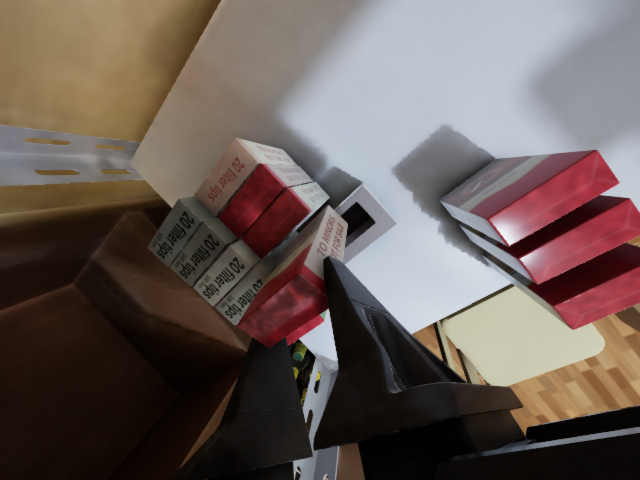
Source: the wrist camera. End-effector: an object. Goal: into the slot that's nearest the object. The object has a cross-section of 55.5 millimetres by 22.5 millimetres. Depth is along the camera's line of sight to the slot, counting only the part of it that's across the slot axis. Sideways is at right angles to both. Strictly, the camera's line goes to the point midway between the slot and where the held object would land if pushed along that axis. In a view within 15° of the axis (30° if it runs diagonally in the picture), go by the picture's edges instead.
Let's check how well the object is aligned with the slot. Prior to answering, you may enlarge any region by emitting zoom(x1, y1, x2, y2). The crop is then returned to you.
zoom(240, 180, 410, 350)
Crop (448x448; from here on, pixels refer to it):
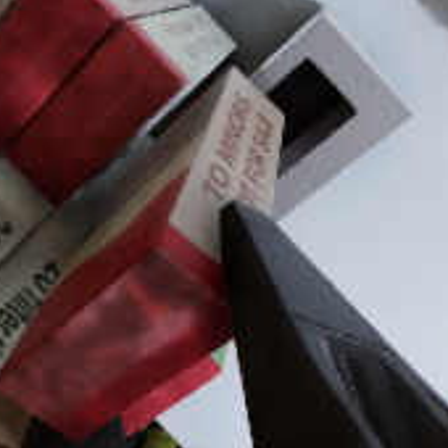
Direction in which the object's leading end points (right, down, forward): [0.17, -0.47, 0.86]
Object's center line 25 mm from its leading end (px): (182, 186)
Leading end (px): (199, 145)
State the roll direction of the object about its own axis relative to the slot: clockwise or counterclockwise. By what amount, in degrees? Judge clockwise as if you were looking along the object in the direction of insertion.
1 deg counterclockwise
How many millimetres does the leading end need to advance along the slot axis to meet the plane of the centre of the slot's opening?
Hard to tell at this size: probably 0 to 16 mm. A closer look would help.
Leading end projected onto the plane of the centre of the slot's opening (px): (203, 140)
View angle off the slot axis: 17 deg
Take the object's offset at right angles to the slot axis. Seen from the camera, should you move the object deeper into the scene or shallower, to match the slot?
Shallower
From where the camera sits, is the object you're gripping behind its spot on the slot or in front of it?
Behind
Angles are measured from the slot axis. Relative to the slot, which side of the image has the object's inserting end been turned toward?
Left
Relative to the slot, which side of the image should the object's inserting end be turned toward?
Right
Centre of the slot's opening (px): (265, 142)
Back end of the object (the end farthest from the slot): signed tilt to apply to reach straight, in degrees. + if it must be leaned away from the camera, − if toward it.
-9°
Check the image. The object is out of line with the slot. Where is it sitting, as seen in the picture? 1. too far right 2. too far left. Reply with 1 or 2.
2
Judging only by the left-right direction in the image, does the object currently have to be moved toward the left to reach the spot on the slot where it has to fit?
No
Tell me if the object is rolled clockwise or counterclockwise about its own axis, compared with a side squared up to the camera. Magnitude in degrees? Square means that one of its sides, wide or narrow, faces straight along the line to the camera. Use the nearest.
22 deg clockwise
